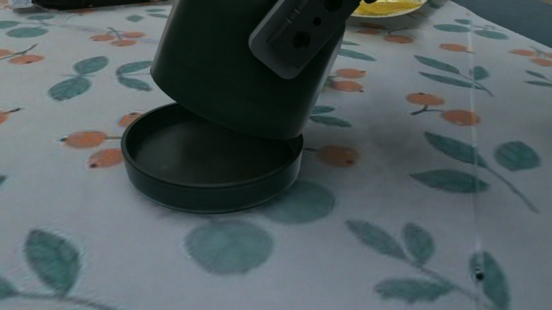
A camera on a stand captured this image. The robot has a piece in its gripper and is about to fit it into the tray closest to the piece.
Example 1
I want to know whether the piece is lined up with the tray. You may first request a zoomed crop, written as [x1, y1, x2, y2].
[10, 0, 320, 310]
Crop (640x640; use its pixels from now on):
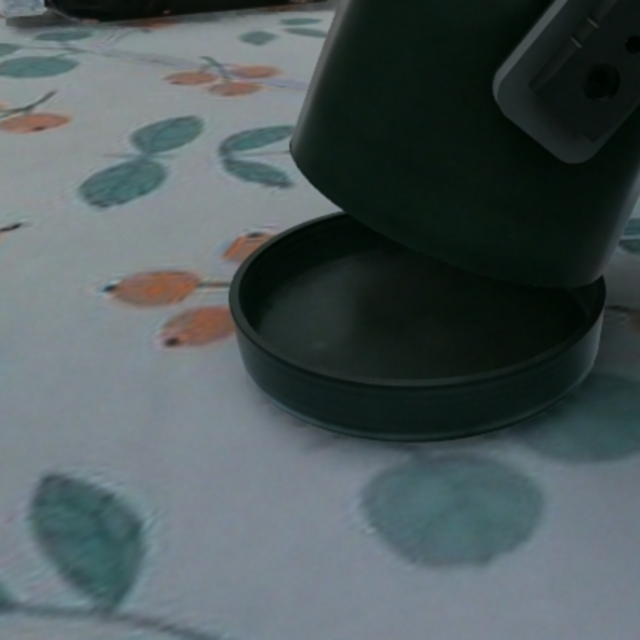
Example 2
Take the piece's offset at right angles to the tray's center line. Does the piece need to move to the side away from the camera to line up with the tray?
No
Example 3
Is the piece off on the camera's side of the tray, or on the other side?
the other side
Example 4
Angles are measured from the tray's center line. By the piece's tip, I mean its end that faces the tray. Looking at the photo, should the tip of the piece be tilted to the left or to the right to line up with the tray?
To the right.
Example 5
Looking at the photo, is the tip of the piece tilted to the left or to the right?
To the left.
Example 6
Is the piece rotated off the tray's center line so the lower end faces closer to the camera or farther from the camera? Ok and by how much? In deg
closer, 3 deg
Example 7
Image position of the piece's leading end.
(456, 197)
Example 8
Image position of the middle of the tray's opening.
(422, 277)
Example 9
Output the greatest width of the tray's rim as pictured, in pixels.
357 px
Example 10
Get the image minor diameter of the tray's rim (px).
173 px
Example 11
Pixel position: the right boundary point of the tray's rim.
(595, 276)
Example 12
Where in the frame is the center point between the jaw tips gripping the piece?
(490, 74)
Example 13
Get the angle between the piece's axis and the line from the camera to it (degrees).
71 deg
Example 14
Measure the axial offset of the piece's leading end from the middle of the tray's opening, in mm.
14.9 mm
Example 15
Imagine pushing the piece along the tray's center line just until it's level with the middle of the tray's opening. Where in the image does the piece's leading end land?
(456, 254)
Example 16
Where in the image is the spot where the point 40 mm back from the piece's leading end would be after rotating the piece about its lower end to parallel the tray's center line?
(455, 19)
